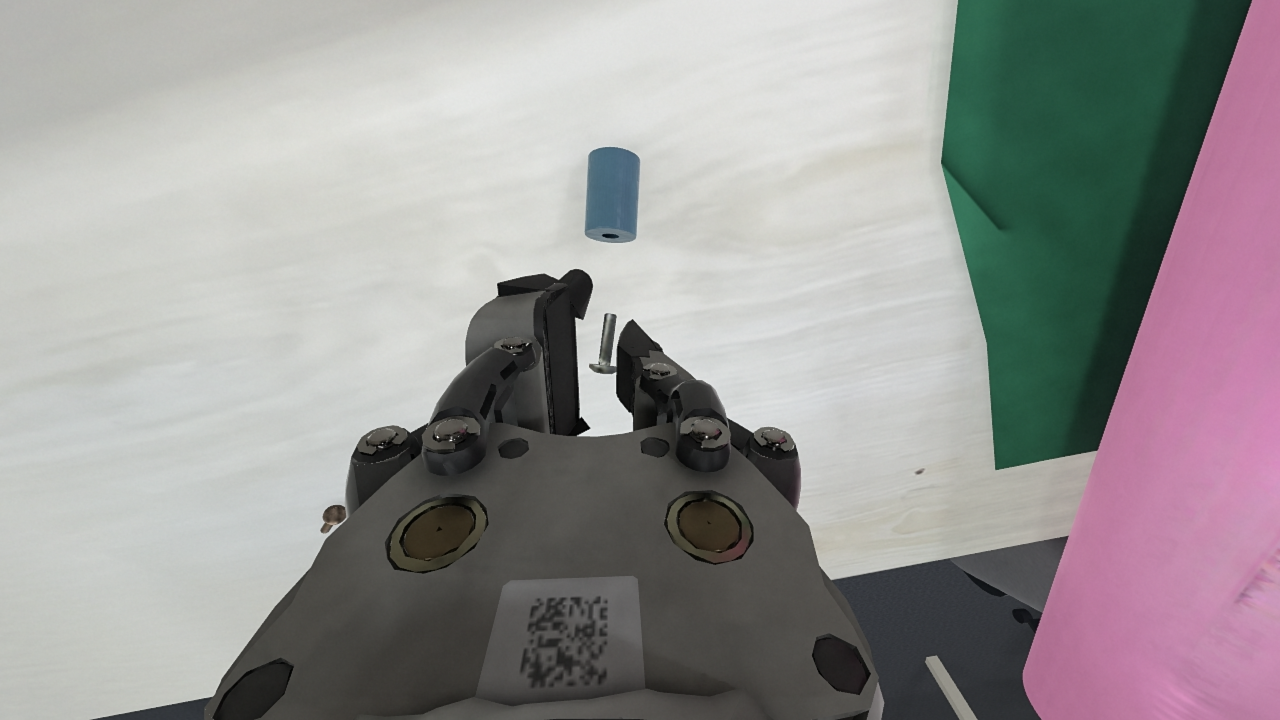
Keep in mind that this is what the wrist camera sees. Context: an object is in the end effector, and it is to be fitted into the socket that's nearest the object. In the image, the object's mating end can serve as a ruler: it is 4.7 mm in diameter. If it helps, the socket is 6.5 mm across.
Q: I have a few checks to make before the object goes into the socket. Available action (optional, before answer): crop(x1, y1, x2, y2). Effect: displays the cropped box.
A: crop(510, 190, 700, 380)
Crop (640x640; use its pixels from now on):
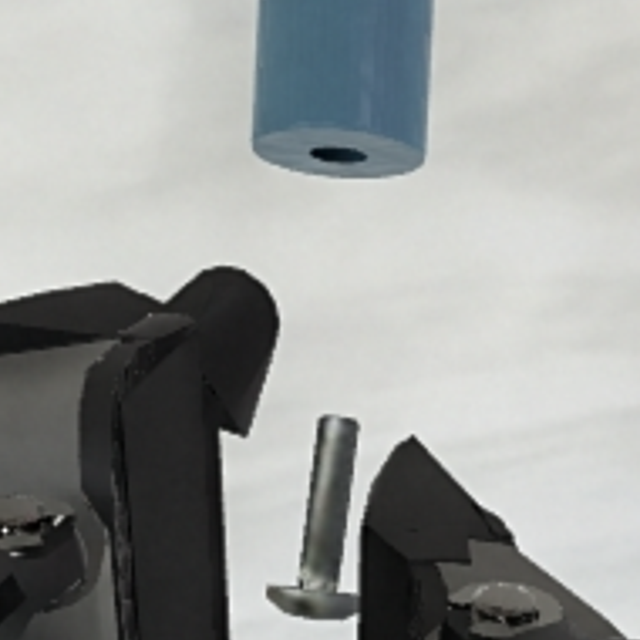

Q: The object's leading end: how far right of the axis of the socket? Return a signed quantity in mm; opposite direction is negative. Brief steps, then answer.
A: Leading end at [339, 417], socket at [338, 155]
Gap along the axis ≈ 28.6 mm
Pushed straight in, it lands at [352, 163]
Its miss has a component of 14.0 px right
Scale that way ≈ 8.98 px/mm
Offset = 14.0 / 8.98 = 1.6 mm
Final answer: +1.6

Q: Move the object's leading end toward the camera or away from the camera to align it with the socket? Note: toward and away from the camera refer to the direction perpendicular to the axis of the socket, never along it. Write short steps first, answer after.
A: Leading end at [339, 417], socket at [338, 155]
Gap along the axis ≈ 28.6 mm
Pushed straight in, it lands at [352, 163]
Its miss has a component of 7.2 px away from the camera
Scale that way ≈ 2.48 px/mm
Offset = 7.2 / 2.48 = 2.9 mm
Final answer: Toward

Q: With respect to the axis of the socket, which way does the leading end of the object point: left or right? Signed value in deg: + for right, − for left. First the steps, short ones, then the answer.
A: Leading end at [339, 417]
20 mm back along its center line: [317, 592]
If it were straight, that would be at [330, 593]
The difference has a component of 13.1 px left
At about 8.8 px/mm, that's 13.1 / 8.8 = 1.5 mm
Its rear end leans asin(1.5 / 20) = 4° that way, so its leading end points right
Final answer: +4

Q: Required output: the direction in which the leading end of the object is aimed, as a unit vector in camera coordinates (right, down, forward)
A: [0.13, -0.99, -0.02]

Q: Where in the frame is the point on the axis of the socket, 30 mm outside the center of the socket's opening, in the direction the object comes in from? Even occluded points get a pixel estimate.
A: [325, 426]

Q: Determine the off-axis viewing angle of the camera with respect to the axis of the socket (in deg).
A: 74°

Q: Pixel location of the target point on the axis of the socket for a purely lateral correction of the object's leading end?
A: [325, 414]
